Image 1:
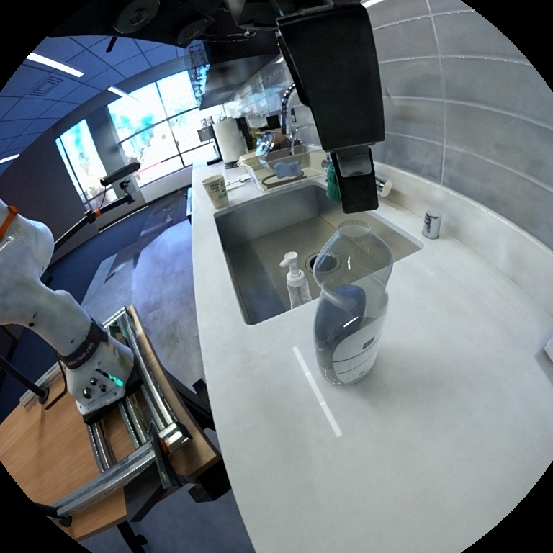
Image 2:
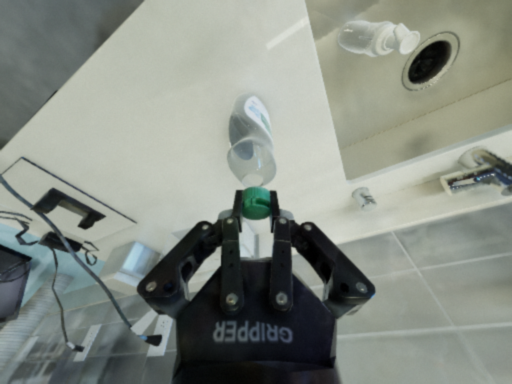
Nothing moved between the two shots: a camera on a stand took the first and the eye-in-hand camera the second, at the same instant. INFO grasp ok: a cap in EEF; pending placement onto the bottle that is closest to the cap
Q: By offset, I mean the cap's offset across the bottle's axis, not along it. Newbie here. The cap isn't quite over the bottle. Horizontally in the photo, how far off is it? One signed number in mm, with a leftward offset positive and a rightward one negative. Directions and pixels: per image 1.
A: +2.4 mm
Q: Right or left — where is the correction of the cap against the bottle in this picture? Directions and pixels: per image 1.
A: Right
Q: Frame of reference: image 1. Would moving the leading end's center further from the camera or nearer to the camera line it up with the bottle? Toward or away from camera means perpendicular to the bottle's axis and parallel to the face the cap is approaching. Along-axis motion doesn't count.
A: Nearer
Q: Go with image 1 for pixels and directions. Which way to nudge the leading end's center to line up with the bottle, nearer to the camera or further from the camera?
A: Nearer
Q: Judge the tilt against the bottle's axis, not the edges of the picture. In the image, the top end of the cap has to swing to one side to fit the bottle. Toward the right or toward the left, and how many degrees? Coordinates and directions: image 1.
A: Toward the left, 11°
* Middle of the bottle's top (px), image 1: (354, 233)
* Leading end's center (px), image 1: (349, 196)
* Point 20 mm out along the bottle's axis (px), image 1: (353, 207)
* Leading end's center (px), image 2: (255, 195)
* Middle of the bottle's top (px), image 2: (252, 179)
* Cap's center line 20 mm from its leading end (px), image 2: (255, 213)
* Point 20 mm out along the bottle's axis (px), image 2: (252, 192)
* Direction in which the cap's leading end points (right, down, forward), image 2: [0.00, -0.82, 0.57]
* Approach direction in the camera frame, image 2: [-0.02, -0.70, 0.71]
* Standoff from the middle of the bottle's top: 26.3 mm
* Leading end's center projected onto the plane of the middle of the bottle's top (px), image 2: (255, 178)
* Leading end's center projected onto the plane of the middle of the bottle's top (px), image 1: (350, 230)
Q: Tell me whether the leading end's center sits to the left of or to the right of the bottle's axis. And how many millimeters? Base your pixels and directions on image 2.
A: Right, 3.2 mm
